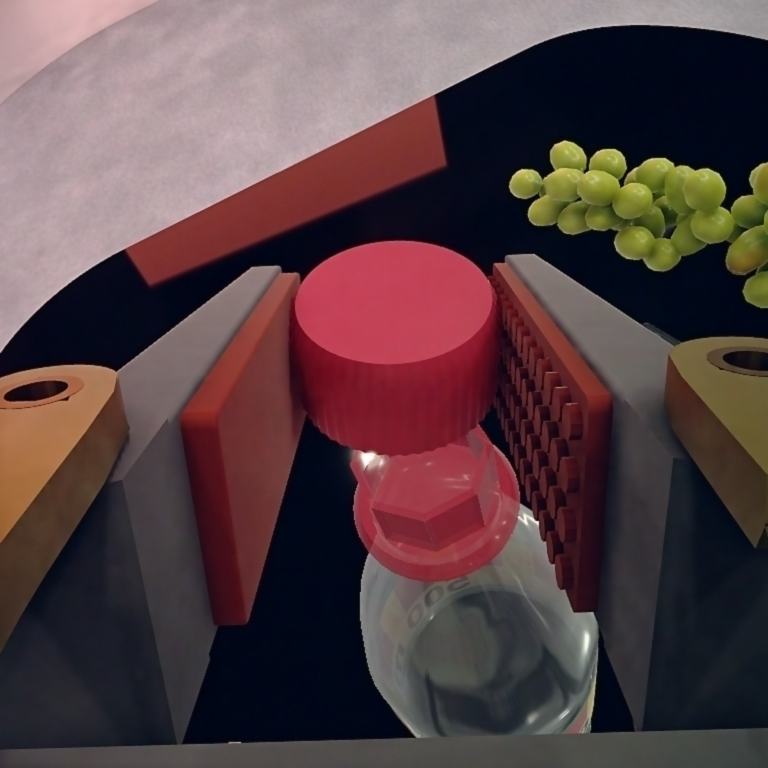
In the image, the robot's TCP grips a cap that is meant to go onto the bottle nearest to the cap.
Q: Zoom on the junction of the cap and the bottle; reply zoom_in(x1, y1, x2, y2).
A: zoom_in(200, 260, 590, 650)
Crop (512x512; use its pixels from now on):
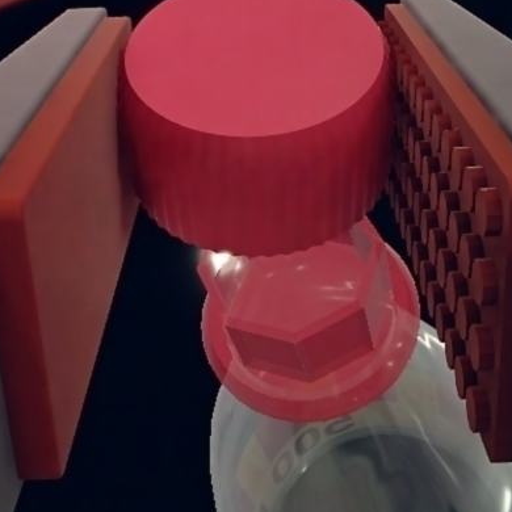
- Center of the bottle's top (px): (288, 256)
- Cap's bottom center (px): (259, 156)
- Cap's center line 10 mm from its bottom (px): (255, 91)
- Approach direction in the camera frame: [0.21, 0.59, 0.78]
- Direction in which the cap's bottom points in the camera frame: [0.05, 0.70, 0.71]
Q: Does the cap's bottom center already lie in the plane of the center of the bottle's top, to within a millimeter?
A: No
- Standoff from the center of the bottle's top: 19.0 mm
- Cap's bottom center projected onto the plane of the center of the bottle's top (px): (287, 241)
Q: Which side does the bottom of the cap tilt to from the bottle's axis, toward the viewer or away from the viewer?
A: Toward
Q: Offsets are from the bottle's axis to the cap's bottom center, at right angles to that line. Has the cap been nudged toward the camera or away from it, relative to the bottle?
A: Away from it
